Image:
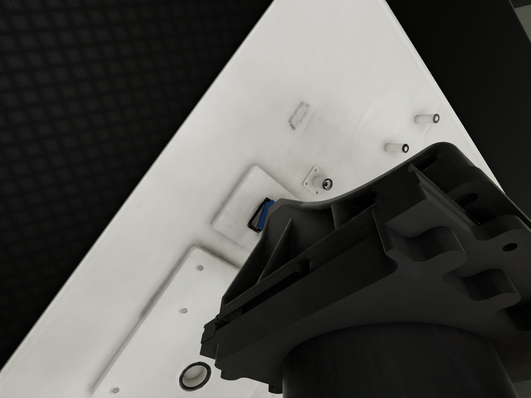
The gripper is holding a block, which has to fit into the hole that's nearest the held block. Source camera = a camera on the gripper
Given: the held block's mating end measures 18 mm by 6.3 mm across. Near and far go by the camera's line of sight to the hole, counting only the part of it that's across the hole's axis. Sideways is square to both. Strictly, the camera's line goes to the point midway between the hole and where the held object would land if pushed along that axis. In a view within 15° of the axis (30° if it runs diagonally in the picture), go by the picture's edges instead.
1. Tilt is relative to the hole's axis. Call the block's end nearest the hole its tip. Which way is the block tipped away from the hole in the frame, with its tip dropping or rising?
dropping

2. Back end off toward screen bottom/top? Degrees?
Toward screen top, 9.4°

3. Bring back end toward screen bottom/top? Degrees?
Toward screen bottom, 9.4°

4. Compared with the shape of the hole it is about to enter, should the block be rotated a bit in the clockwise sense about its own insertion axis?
Yes

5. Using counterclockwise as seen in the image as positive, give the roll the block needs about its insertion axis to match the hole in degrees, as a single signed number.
-12.2

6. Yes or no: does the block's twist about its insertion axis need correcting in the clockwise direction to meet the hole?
Yes
